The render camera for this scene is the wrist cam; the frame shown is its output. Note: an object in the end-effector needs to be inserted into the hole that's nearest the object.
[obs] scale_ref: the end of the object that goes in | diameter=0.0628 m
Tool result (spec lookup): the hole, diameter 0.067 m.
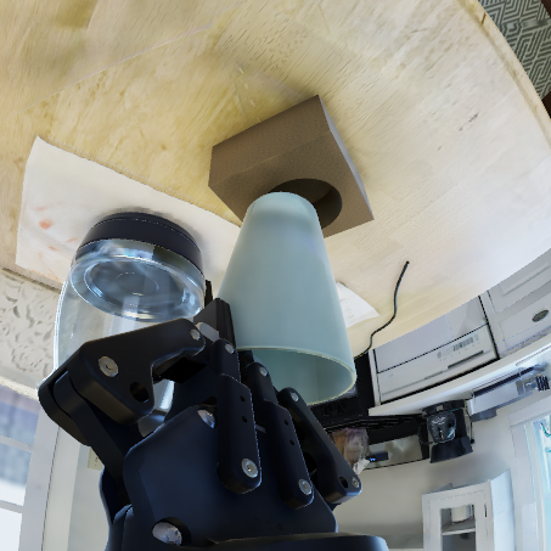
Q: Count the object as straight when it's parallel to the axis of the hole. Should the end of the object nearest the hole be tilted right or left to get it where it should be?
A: left
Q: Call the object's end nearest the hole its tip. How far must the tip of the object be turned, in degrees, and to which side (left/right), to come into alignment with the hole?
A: 4 degrees, left
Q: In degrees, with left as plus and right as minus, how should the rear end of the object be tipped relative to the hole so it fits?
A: -4°
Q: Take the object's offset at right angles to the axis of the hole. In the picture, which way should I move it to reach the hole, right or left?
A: right
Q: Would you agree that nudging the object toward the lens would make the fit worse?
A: Yes
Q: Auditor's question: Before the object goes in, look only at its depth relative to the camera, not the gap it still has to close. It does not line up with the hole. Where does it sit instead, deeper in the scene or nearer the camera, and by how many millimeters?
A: Nearer the camera, 11 mm
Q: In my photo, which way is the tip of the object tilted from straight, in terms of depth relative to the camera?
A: Away from the camera
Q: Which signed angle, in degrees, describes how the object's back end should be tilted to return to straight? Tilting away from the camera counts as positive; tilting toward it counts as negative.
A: +7°
